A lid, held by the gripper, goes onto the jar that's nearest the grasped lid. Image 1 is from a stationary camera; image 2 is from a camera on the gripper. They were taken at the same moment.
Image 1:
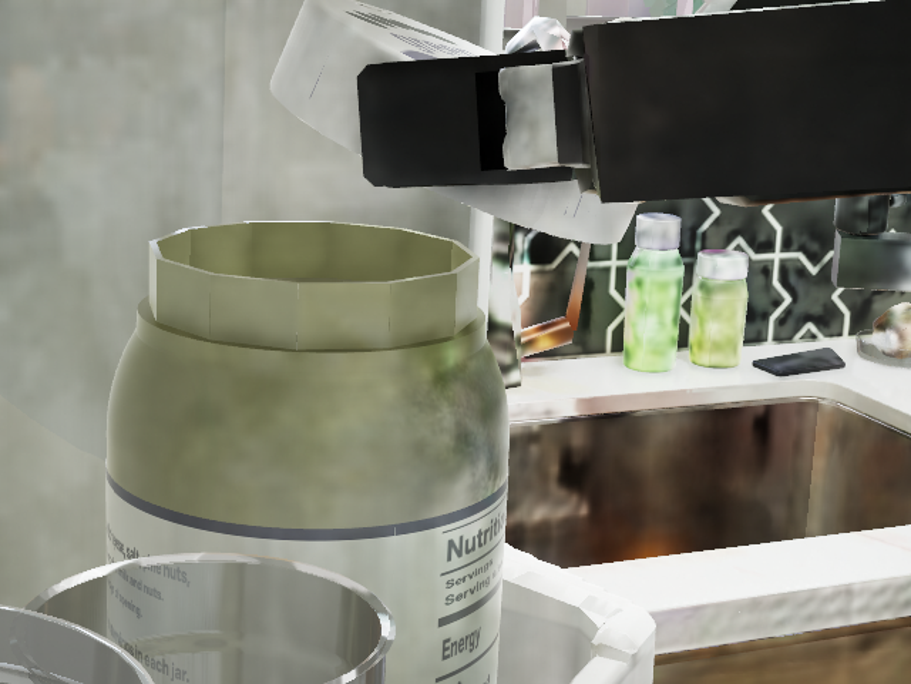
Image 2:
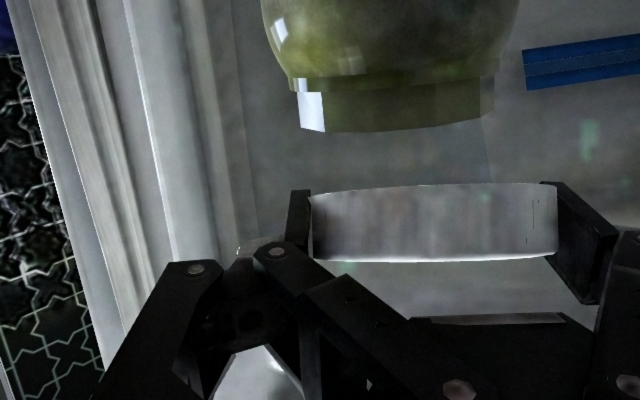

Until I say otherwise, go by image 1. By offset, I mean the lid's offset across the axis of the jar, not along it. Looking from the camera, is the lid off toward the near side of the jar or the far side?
Near side
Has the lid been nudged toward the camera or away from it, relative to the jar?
Toward it
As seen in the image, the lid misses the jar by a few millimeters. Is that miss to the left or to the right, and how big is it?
To the right, 26.6 mm
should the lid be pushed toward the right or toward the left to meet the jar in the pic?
toward the left
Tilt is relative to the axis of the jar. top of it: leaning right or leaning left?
right
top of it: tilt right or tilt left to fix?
left
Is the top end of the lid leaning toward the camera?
Yes
